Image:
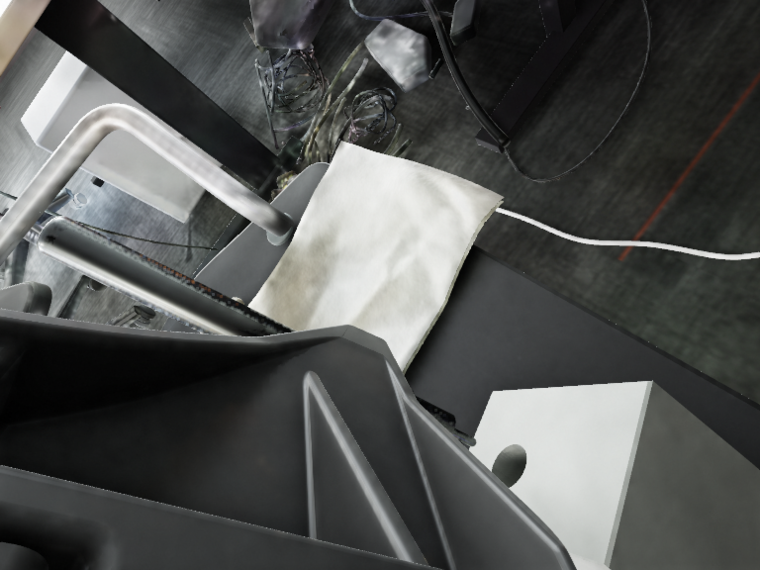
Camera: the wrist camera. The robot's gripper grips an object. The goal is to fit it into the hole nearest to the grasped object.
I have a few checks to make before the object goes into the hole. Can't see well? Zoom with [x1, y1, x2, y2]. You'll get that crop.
[440, 400, 570, 530]
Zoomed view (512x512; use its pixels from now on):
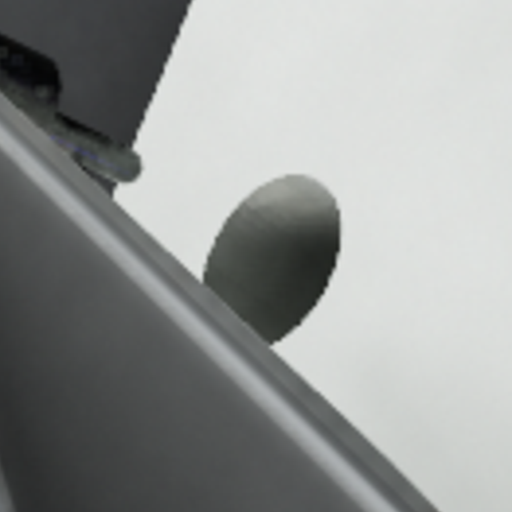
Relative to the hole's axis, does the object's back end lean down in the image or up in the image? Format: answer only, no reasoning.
down
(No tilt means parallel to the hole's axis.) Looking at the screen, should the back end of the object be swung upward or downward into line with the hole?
upward
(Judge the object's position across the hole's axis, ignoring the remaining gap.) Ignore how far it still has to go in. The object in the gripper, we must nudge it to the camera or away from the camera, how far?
Away from the camera, 2 mm.
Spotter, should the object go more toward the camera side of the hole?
No
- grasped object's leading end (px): (139, 172)
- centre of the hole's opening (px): (269, 260)
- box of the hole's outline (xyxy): [201, 174, 341, 350]
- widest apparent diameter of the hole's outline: 190 px
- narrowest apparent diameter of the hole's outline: 122 px
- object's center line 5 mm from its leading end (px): (76, 141)
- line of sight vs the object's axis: 58 degrees
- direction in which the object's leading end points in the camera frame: [0.85, 0.48, 0.24]
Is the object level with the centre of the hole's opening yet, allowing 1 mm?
no
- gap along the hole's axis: 13 mm
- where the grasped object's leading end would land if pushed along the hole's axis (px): (280, 271)
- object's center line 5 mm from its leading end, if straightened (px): (81, 132)
